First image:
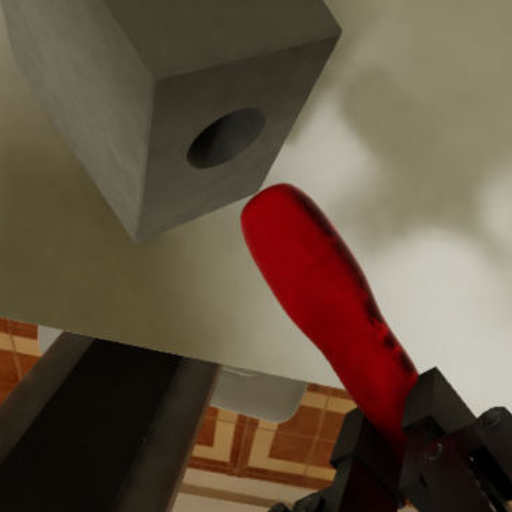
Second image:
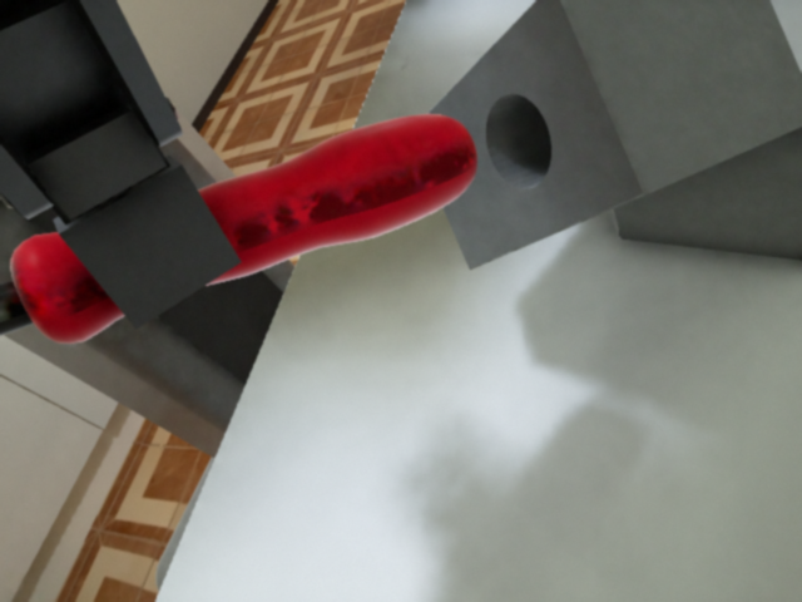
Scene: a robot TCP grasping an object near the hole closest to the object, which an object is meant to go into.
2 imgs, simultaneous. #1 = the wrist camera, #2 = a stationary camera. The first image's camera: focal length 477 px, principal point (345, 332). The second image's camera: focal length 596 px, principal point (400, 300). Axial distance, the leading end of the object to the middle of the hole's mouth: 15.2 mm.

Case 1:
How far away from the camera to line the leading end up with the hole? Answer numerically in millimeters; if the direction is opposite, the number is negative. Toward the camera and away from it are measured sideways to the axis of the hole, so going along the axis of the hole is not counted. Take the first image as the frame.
2.7
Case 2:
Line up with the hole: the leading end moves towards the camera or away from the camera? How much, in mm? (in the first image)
away, 2.7 mm
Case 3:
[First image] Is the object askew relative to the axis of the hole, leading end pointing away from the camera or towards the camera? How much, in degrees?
towards, 1°
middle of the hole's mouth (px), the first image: (227, 139)
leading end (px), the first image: (261, 194)
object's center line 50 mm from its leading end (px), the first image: (385, 384)
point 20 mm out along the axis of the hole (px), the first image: (276, 215)
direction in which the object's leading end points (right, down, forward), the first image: [-0.55, -0.84, -0.05]
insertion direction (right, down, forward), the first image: [-0.55, -0.84, -0.03]
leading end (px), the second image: (463, 150)
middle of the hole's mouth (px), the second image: (516, 142)
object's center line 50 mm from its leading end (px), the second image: (226, 231)
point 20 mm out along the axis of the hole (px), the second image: (442, 167)
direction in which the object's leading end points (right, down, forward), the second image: [0.83, -0.37, 0.41]
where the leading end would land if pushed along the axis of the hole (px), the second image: (519, 131)
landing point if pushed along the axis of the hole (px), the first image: (223, 135)
